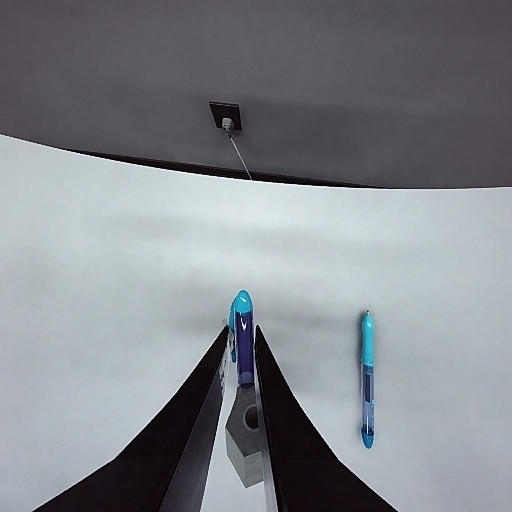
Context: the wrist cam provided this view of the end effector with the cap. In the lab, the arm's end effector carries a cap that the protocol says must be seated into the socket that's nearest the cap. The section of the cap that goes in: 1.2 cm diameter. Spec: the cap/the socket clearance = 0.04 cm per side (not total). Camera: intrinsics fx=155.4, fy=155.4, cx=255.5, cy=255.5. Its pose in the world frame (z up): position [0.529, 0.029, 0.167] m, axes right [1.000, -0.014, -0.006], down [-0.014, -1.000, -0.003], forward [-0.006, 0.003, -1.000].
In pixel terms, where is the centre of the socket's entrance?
[254, 416]

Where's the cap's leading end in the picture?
[246, 379]

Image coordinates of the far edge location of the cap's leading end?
[246, 370]

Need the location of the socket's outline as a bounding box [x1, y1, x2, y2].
[245, 406, 263, 428]

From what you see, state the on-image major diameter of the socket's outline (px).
22 px

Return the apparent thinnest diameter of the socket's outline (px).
18 px

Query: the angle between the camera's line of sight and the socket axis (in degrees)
32°

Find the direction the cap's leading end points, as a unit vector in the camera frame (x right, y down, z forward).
[0.01, 0.96, 0.28]

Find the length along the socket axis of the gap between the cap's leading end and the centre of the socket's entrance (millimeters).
30.9 mm

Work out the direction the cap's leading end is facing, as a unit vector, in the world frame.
[-0.01, -0.96, -0.28]

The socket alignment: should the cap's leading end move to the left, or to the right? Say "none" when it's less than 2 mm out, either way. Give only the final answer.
Right

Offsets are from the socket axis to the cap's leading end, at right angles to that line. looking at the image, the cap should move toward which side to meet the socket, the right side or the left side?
the right side

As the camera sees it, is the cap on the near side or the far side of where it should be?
the far side

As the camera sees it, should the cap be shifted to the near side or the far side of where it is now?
the near side

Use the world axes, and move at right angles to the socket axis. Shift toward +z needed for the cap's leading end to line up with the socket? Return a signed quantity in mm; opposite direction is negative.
1.5

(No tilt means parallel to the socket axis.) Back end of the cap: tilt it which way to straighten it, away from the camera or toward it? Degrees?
Away from the camera, 4°

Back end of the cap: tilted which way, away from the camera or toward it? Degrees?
Toward the camera, 4°

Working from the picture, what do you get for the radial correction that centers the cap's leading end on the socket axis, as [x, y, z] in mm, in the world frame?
[4.7, -0.3, 1.5]
